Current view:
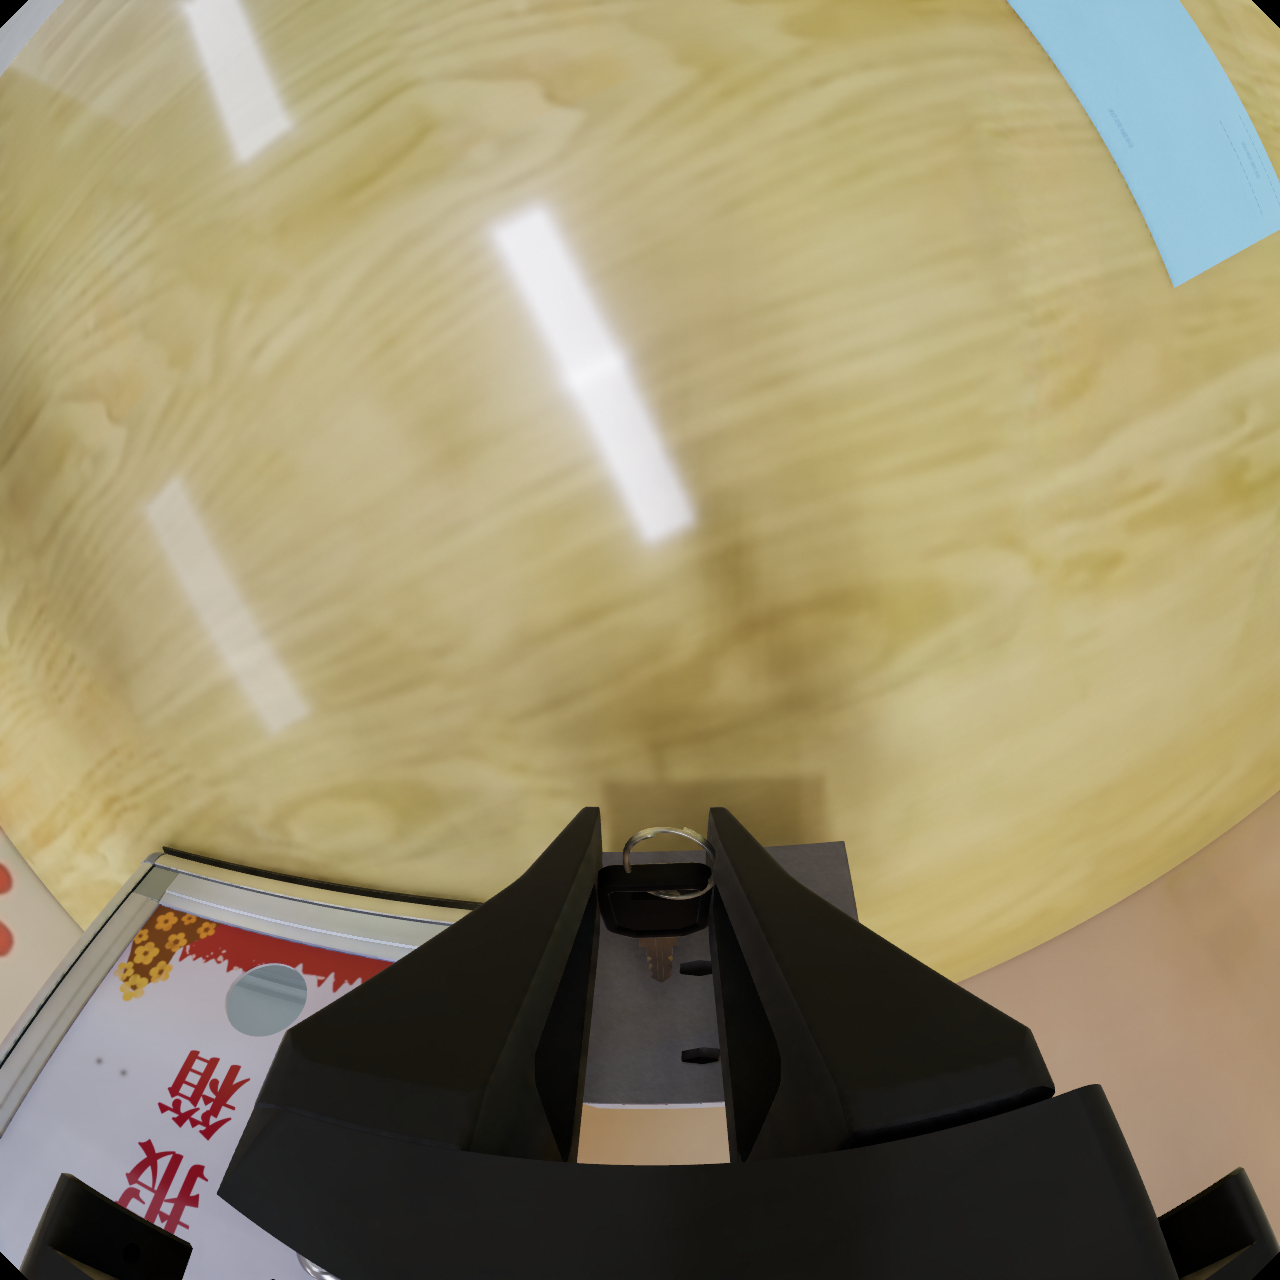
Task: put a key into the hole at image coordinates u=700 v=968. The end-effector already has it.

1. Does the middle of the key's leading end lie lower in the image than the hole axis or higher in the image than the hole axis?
Lower

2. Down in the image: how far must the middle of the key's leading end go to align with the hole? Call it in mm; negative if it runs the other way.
-5

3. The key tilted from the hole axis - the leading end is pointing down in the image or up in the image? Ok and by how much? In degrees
12° down

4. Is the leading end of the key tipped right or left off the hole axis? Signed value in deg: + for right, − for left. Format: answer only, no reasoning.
1

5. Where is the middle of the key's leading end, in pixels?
(661, 980)

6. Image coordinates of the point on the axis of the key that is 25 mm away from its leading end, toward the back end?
(657, 927)

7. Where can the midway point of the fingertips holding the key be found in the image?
(654, 832)

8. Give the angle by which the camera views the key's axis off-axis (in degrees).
26

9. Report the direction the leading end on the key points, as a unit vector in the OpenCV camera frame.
[0.06, 0.84, 0.54]

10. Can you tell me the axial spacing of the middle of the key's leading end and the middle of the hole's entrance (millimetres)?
7

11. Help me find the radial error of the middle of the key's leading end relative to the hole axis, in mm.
10
